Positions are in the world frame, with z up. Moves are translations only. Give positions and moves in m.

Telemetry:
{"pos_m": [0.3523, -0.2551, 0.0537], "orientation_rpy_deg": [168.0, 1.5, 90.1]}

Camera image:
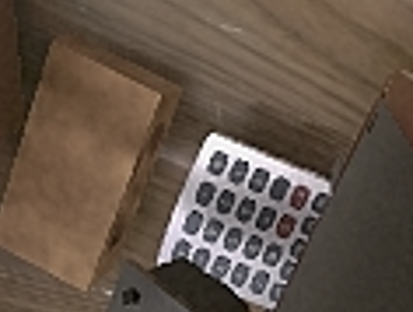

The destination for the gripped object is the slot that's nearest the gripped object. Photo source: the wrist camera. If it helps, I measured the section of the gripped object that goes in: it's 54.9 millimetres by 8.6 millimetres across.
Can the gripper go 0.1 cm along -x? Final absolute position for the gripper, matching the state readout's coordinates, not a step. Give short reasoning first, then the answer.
Now at [0.3523, -0.2551, 0.0537]
Move by [-0.0010, 0.0000, 0.0000]
x: 0.3523 - 0.0010 = 0.3513
y: -0.2551 + 0.0000 = -0.2551
z: 0.0537 + 0.0000 = 0.0537
Final answer: [0.3513, -0.2551, 0.0537]
